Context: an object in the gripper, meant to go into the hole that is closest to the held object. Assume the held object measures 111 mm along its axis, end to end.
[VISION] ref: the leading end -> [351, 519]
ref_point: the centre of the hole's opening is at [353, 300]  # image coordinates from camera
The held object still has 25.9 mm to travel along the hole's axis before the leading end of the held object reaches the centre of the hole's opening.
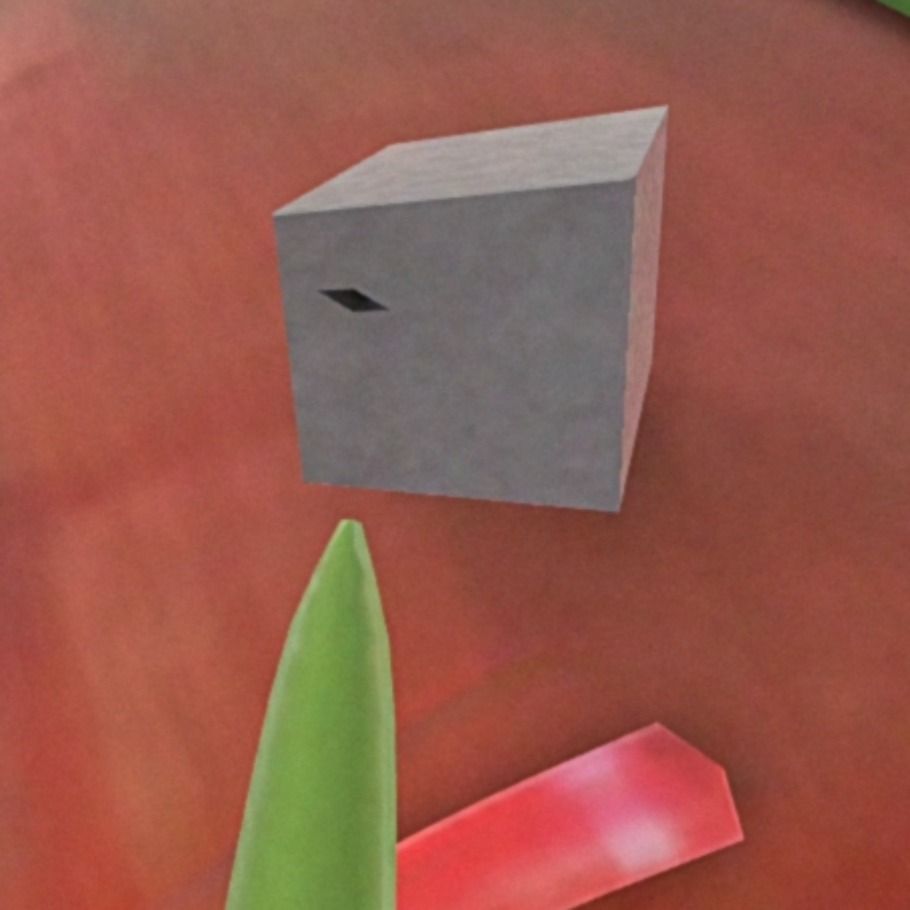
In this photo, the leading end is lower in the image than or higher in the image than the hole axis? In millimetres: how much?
Lower, 6.1 mm
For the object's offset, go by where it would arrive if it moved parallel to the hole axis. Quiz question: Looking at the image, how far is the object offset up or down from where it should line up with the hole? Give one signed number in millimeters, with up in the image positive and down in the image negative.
-6.1 mm
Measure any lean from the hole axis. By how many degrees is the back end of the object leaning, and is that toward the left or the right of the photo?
15°, toward the right.
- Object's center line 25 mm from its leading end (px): [321, 804]
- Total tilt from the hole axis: 15°
